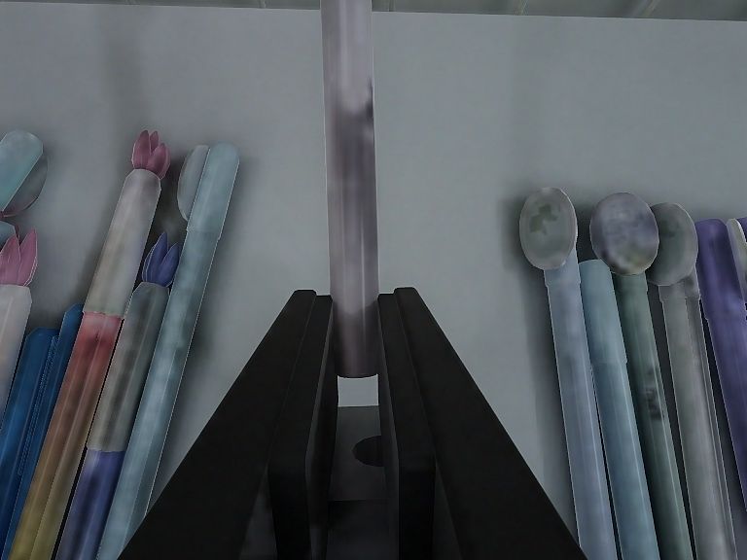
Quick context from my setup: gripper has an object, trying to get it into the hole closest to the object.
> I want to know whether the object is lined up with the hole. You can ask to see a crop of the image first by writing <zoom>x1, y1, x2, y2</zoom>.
<zoom>180, 170, 570, 560</zoom>
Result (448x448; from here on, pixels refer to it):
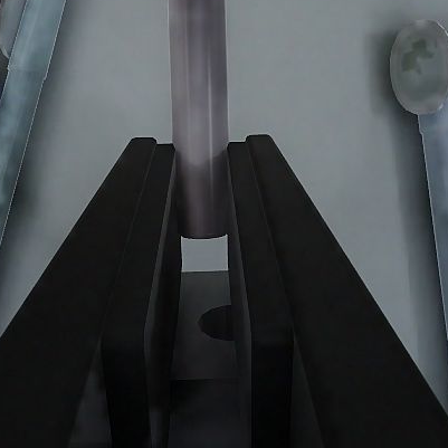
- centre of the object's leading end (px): (203, 234)
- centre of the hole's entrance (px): (234, 321)
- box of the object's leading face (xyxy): [175, 228, 232, 240]
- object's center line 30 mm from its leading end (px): (197, 41)
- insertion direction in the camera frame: [0.03, 1.00, 0.07]
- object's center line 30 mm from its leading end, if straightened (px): (198, 38)
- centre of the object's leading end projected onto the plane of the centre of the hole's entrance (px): (205, 299)
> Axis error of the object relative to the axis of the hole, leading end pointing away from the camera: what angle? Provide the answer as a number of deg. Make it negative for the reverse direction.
-6
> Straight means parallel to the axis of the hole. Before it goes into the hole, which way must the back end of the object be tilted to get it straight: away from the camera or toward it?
The back end must be tilted 6° toward the camera.
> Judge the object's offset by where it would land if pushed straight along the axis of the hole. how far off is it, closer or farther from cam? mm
farther, 7 mm
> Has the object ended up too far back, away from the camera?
Yes
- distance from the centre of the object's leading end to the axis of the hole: 8 mm
